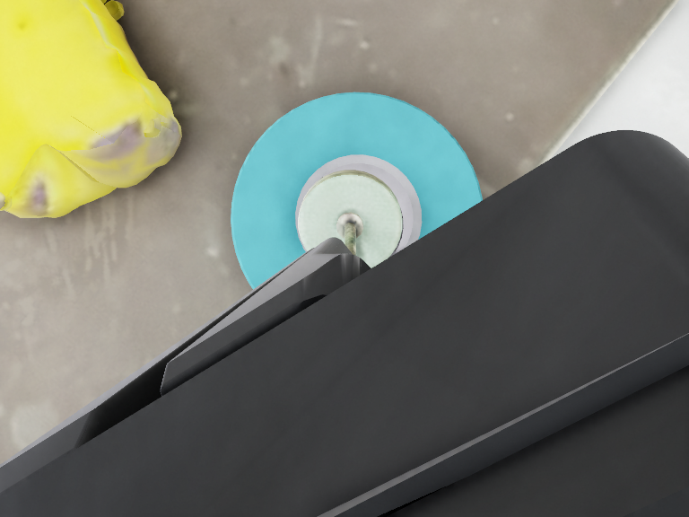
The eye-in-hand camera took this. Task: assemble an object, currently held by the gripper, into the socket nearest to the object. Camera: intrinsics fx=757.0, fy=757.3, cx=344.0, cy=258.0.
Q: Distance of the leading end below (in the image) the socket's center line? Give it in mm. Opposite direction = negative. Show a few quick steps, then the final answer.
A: Leading end at (350, 219), socket at (358, 217)
Gap along the axis ≈ 4.5 mm
Pushed straight in, it lands at (349, 221)
Its miss has a component of 3.4 px toward the bottom of the picture
Scale that way ≈ 4.32 px/mm
Offset = 3.4 / 4.32 = 0.8 mm
Answer: +0.8
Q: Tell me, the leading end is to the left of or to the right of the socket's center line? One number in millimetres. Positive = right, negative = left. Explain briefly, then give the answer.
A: Leading end at (350, 219), socket at (358, 217)
Gap along the axis ≈ 4.5 mm
Pushed straight in, it lands at (349, 221)
Its miss has a component of 9.7 px left
Scale that way ≈ 4.32 px/mm
Offset = 9.7 / 4.32 = 2.2 mm
Answer: -2.2
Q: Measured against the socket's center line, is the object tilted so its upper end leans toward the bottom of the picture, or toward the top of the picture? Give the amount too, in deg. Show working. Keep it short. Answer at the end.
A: Leading end at (350, 219)
10 mm back along its center line: (349, 232)
If it were straight, that would be at (353, 214)
The difference has a component of 17.3 px toward the bottom of the picture
At about 4.71 px/mm, that's 17.3 / 4.71 = 3.7 mm
Its upper end leans asin(3.7 / 10) = 22° that way, so its leading end points toward the top of the picture
Answer: down, 22°
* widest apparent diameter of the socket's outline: 110 px
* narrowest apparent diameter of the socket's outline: 107 px
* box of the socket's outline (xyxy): [304, 163, 413, 272]
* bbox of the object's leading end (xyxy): [299, 168, 401, 267]
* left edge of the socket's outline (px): (303, 217)
